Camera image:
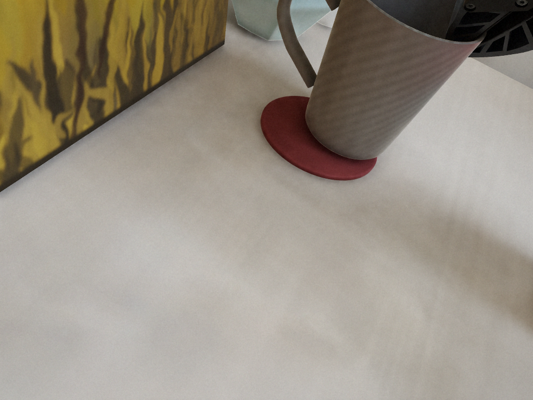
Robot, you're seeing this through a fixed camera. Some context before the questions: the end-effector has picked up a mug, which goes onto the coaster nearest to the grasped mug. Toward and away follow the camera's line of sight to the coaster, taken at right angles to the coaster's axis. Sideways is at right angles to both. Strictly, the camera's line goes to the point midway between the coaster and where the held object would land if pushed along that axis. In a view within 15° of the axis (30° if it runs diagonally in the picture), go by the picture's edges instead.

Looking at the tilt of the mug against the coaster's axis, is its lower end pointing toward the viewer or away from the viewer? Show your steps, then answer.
If it were straight, the mug would be seen about 59° from end-on
It's seen about 56° from end-on
Its top leans 59 - 56 = 3° toward the viewer, so its lower end points away from the viewer
Answer: Away

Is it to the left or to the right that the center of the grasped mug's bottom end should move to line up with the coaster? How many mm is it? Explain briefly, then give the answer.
Lower end at (345, 129), coaster at (320, 133)
Gap along the axis ≈ 3.9 mm
Pushed straight on, it lands at (343, 133)
Its miss has a component of 20.1 px to the right
Scale that way ≈ 1.38 px/mm
Offset = 20.1 / 1.38 = 14.6 mm
Answer: Left, 14.6 mm

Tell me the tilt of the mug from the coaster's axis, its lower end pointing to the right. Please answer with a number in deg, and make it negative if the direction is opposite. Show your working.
Lower end at (345, 129)
50 mm back along its center line: (376, 74)
If it were straight, that would be at (375, 71)
The difference has a component of 1.2 px to the right
At about 1.52 px/mm, that's 1.2 / 1.52 = 0.8 mm
Its top leans asin(0.8 / 50) = 1° that way, so its lower end points to the left
Answer: -1

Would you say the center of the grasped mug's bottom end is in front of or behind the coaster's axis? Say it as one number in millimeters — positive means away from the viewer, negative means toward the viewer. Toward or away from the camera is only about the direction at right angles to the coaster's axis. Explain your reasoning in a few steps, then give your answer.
Lower end at (345, 129), coaster at (320, 133)
Gap along the axis ≈ 3.9 mm
Pushed straight on, it lands at (343, 133)
Its miss has a component of 9.5 px away from the viewer
Scale that way ≈ 0.75 px/mm
Offset = 9.5 / 0.75 = 12.7 mm
Answer: 12.7

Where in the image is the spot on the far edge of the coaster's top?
(335, 105)

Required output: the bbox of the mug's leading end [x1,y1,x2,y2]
[304, 101, 384, 160]

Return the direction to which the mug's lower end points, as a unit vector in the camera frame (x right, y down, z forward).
[-0.30, 0.64, 0.71]

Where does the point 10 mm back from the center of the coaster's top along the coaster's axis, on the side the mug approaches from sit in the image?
(326, 122)

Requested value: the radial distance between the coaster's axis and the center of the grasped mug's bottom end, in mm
19.3 mm
